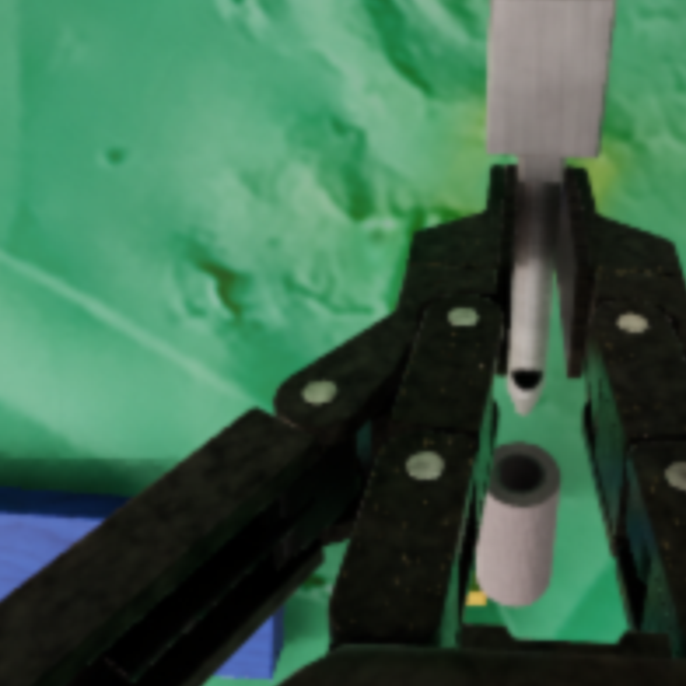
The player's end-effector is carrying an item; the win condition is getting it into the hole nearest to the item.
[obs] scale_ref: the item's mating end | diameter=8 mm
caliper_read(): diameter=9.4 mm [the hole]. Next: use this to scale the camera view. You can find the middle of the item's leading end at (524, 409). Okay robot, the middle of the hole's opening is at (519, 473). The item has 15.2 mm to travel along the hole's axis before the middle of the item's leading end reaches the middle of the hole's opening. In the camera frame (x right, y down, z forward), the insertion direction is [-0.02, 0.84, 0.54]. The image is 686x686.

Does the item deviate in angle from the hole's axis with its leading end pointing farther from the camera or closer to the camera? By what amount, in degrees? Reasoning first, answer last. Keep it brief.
If it were straight, the item would be seen about 43° from end-on
It's seen about 40° from end-on
Its rear end leans 43 - 40 = 3° closer to the camera, so its leading end points farther from the camera
=> 3° farther
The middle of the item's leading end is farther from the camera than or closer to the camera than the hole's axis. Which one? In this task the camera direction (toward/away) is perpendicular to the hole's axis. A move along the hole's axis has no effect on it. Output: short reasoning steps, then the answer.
Leading end at (524, 409), hole at (519, 473)
Gap along the axis ≈ 15.2 mm
Pushed straight in, it lands at (520, 458)
Its miss has a component of 15.0 px farther from the camera
Scale that way ≈ 3.67 px/mm
Offset = 15.0 / 3.67 = 4.1 mm
=> farther
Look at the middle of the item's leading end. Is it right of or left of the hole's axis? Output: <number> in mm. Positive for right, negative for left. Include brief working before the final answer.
Leading end at (524, 409), hole at (519, 473)
Gap along the axis ≈ 15.2 mm
Pushed straight in, it lands at (520, 458)
Its miss has a component of 0.1 px right
Scale that way ≈ 4.59 px/mm
Offset = 0.1 / 4.59 = 0.0 mm
=> 0.0
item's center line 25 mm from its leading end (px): (529, 326)
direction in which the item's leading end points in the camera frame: [-0.02, 0.81, 0.59]
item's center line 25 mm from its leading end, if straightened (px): (529, 320)
